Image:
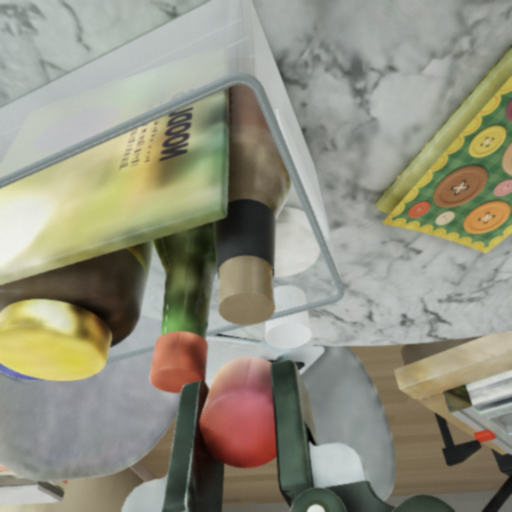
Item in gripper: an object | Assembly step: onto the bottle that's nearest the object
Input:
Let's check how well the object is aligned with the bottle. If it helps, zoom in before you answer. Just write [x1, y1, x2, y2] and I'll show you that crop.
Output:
[160, 230, 430, 500]
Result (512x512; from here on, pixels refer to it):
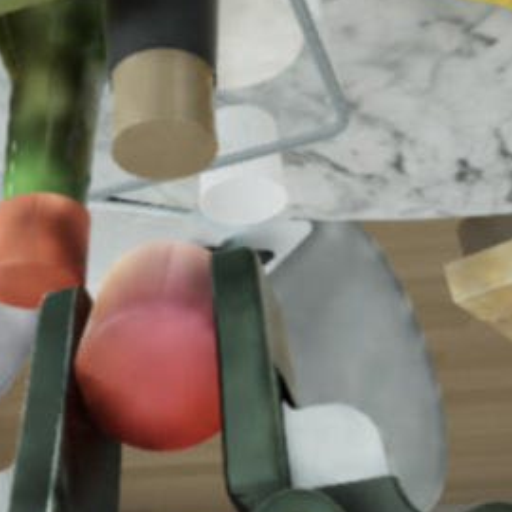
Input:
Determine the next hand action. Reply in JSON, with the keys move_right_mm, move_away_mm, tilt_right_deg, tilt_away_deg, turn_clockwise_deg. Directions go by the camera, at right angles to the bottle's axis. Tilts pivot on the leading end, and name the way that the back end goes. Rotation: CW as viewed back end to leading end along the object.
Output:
{"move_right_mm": -0.7, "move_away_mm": 0.3, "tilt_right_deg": 5, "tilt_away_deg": 32, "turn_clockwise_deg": 0}
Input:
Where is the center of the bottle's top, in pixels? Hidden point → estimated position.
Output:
[164, 151]
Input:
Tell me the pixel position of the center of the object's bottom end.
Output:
[170, 306]
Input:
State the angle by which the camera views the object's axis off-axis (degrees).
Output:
34 degrees
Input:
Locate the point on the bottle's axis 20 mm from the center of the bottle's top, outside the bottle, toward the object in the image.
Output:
[165, 243]
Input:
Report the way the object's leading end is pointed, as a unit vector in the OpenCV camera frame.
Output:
[0.06, -0.26, 0.96]
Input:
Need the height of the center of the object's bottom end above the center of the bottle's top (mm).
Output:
31.8 mm
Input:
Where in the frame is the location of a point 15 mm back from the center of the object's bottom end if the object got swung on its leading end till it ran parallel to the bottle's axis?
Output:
[172, 399]
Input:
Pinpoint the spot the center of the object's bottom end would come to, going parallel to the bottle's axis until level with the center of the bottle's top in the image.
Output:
[167, 150]
